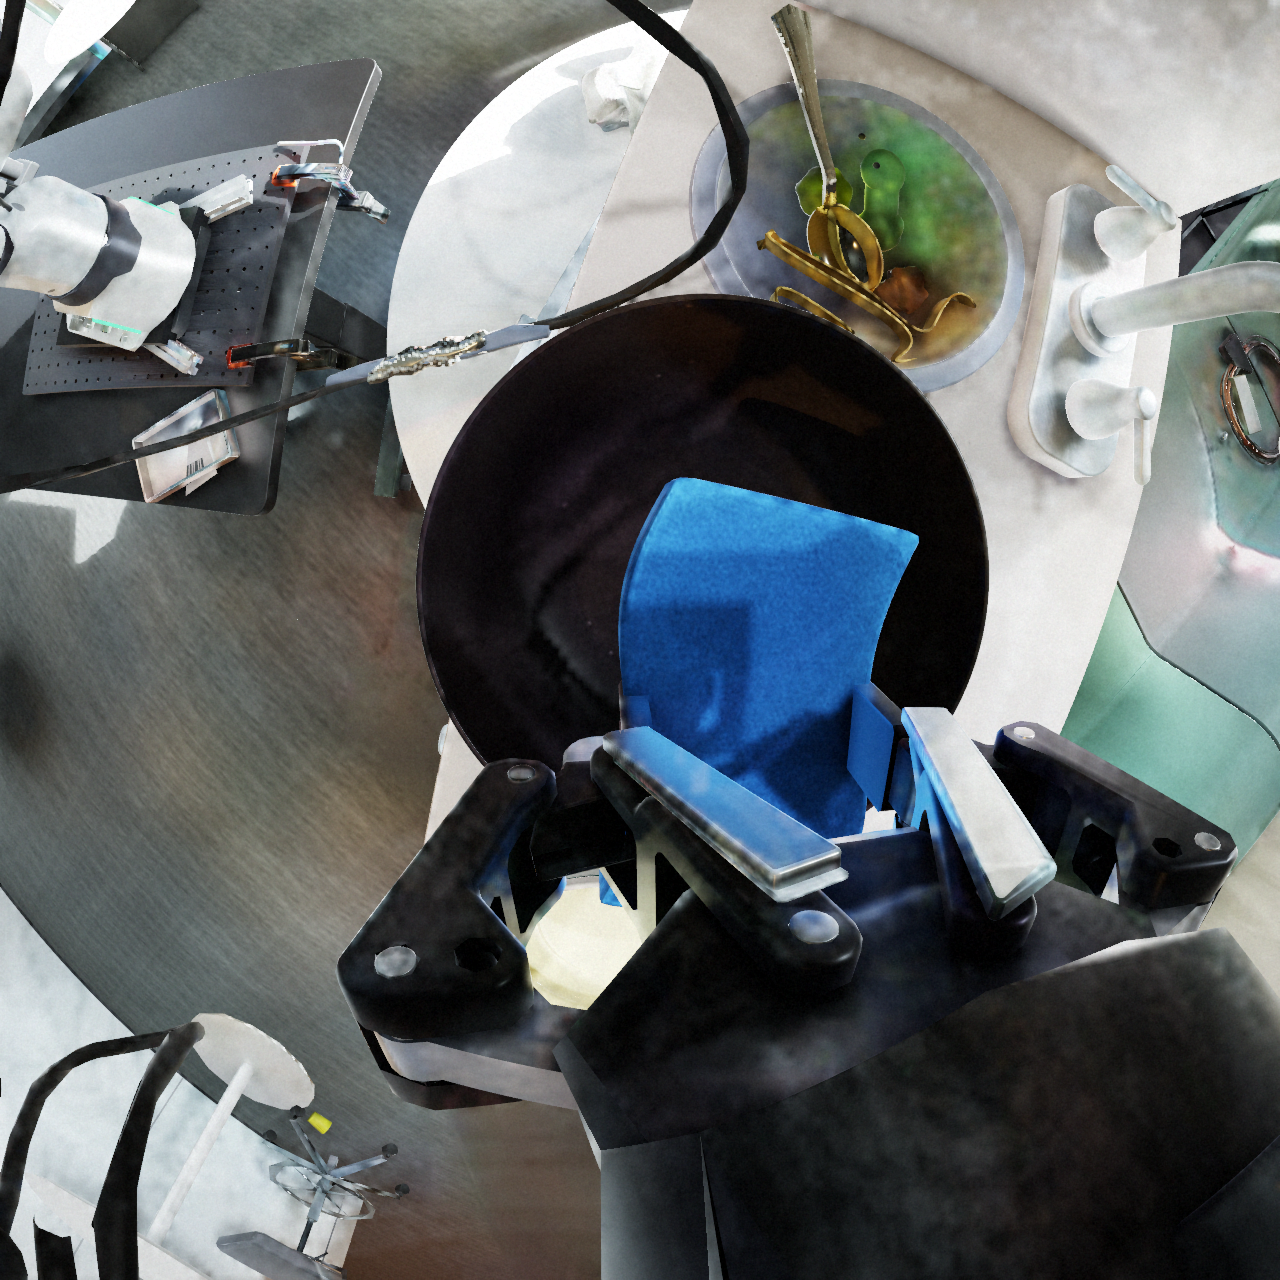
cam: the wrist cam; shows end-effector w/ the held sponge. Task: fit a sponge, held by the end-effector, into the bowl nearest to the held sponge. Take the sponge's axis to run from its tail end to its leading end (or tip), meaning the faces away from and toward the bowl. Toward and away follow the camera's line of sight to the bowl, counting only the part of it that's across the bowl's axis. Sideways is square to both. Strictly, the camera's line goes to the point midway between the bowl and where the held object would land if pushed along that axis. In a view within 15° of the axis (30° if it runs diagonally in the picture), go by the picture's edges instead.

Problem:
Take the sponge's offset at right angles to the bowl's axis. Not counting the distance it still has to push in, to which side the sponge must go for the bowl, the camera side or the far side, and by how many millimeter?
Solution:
To the camera side, 25.9 mm.

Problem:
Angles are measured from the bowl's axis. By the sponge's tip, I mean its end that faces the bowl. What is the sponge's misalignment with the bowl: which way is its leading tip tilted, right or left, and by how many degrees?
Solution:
Left, 3 degrees
